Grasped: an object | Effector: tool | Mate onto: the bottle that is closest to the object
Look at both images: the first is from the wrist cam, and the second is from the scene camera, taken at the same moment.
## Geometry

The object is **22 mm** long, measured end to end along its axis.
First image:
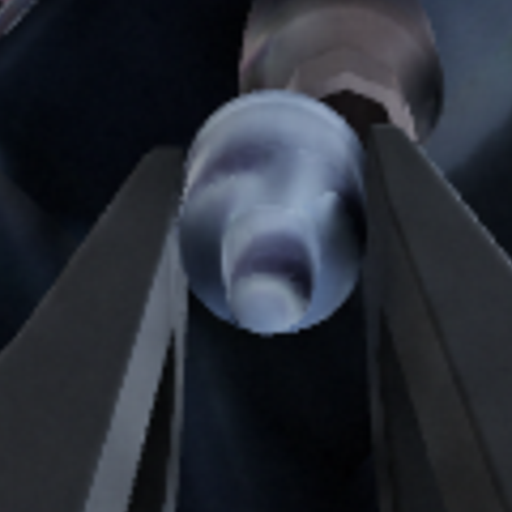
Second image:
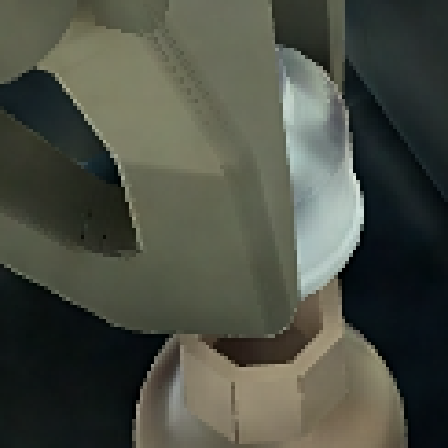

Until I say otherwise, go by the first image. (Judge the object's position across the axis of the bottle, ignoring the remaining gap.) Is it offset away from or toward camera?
Away
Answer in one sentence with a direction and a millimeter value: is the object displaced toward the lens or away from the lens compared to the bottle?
It is displaced 2.9 mm away from the lens.
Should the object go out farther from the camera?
No
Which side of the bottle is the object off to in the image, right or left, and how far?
Left, 6.0 mm
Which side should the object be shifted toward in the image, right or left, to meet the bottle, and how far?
Right, 6.0 mm
